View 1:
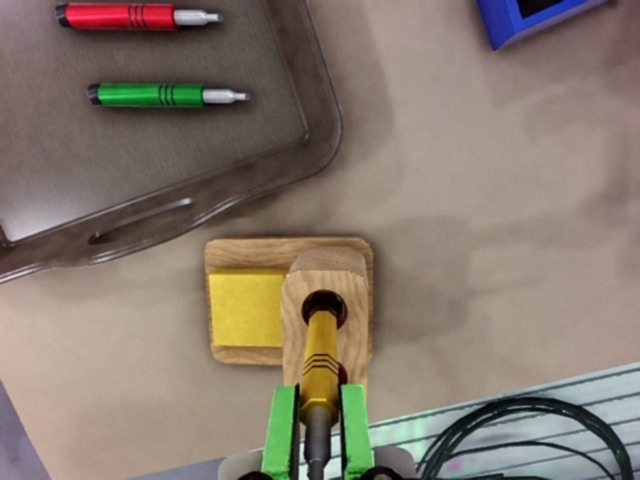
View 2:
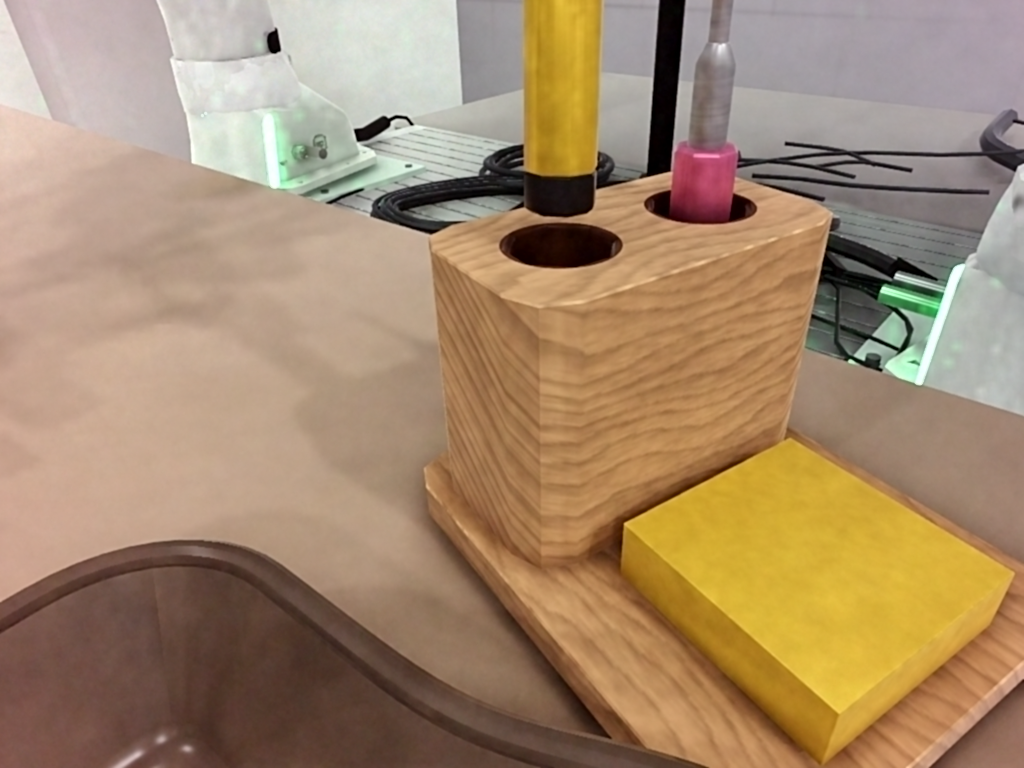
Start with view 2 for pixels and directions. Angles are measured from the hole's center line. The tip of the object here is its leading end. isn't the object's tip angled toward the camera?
yes
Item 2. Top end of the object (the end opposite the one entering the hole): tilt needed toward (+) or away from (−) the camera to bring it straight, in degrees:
5°
